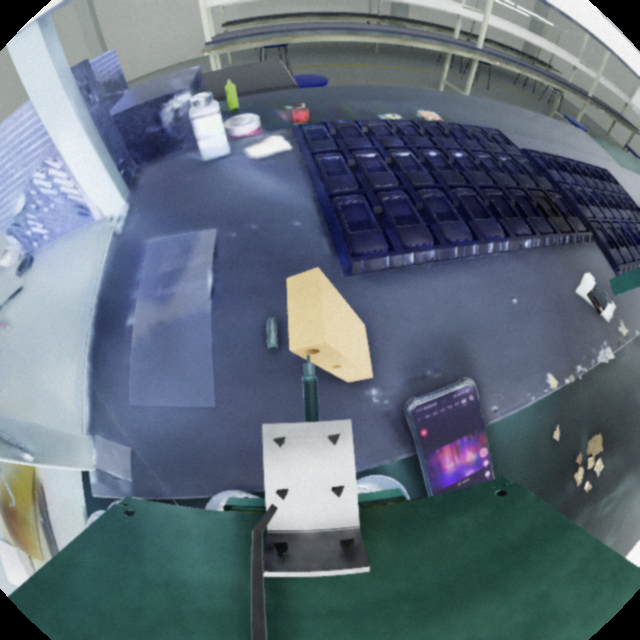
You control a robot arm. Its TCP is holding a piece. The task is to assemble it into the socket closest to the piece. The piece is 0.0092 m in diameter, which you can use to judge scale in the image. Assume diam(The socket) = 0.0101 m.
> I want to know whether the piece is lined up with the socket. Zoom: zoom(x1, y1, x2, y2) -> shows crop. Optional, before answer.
zoom(260, 310, 360, 410)
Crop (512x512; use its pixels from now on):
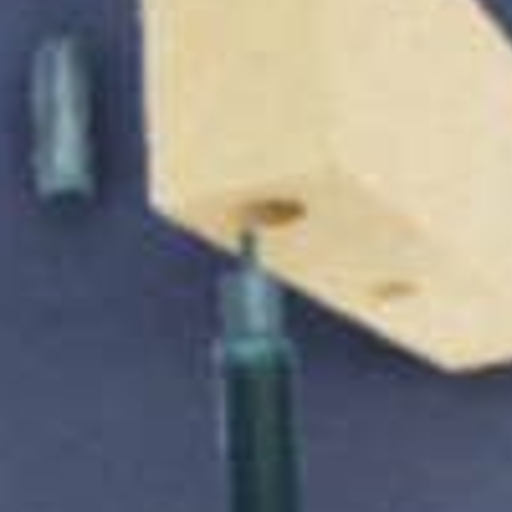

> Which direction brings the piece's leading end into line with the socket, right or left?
Right
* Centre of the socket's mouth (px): (267, 213)
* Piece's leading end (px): (247, 228)

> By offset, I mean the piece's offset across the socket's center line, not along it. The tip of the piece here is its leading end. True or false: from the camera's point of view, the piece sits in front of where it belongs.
True

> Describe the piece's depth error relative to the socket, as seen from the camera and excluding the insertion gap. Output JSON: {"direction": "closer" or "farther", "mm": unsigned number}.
{"direction": "closer", "mm": 3.0}
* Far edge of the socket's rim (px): (267, 226)

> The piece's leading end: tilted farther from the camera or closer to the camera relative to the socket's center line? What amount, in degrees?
14° closer

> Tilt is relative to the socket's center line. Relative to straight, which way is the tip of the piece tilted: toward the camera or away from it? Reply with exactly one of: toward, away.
toward
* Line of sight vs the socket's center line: 70°
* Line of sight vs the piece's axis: 85°
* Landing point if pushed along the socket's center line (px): (245, 206)
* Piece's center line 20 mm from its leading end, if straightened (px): (259, 384)
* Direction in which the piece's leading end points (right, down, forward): [-0.06, -0.98, 0.21]
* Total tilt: 14°
